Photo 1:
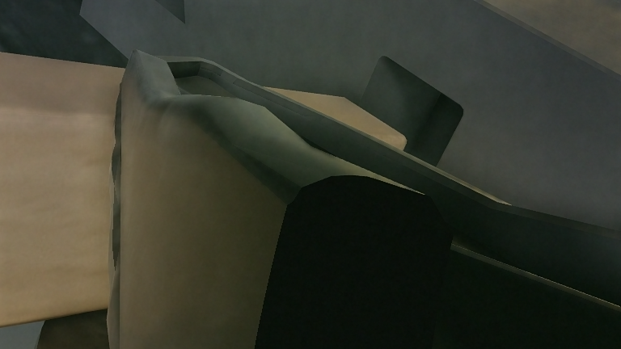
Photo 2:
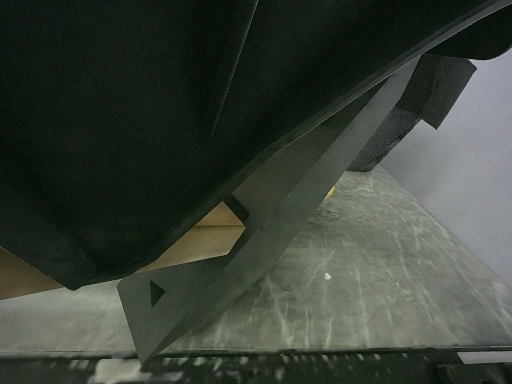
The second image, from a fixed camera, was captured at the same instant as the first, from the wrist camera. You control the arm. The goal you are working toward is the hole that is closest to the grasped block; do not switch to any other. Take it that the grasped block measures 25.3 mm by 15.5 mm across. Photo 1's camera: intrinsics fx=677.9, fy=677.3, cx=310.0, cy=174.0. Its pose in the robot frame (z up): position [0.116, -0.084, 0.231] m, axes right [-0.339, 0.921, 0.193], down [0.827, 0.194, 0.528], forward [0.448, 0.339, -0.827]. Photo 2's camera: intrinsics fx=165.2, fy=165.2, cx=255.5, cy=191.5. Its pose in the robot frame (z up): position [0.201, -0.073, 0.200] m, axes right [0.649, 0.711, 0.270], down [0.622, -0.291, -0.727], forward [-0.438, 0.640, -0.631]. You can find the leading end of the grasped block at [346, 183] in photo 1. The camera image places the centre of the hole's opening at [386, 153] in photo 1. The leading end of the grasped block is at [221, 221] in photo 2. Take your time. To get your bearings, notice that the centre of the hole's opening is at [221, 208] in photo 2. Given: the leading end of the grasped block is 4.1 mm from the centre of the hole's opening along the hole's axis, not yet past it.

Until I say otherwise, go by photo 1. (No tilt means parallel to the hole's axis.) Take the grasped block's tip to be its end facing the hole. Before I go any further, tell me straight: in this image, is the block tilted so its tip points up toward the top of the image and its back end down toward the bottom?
No
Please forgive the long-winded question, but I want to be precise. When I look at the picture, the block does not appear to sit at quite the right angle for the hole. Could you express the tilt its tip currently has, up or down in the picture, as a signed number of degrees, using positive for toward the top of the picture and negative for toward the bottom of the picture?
-7°
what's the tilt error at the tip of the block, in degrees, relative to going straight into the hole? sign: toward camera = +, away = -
-2°
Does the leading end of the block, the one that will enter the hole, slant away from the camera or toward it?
away
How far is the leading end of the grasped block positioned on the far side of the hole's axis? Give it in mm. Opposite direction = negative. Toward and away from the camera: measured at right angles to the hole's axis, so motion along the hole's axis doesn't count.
6.4
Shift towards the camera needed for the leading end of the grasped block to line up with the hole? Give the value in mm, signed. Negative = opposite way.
6.4
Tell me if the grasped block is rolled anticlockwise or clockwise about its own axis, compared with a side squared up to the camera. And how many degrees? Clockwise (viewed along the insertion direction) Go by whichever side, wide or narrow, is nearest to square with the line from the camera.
31° clockwise
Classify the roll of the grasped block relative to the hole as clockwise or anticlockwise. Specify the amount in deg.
4° anticlockwise
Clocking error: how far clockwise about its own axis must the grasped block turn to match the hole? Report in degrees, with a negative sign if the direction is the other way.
4
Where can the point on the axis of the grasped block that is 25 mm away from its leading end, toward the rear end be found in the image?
[234, 185]
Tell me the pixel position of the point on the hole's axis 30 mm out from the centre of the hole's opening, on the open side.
[254, 175]
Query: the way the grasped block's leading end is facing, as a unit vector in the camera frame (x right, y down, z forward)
[0.67, 0.00, 0.74]
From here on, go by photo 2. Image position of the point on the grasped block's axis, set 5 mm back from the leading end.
[213, 221]
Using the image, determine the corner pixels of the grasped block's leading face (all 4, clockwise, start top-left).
[216, 192], [247, 227], [228, 255], [201, 217]
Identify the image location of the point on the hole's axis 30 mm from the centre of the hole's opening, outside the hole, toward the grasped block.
[165, 202]
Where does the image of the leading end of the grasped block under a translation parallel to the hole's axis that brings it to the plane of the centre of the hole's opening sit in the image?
[227, 221]
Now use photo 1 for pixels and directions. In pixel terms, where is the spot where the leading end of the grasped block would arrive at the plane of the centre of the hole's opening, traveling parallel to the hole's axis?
[361, 180]
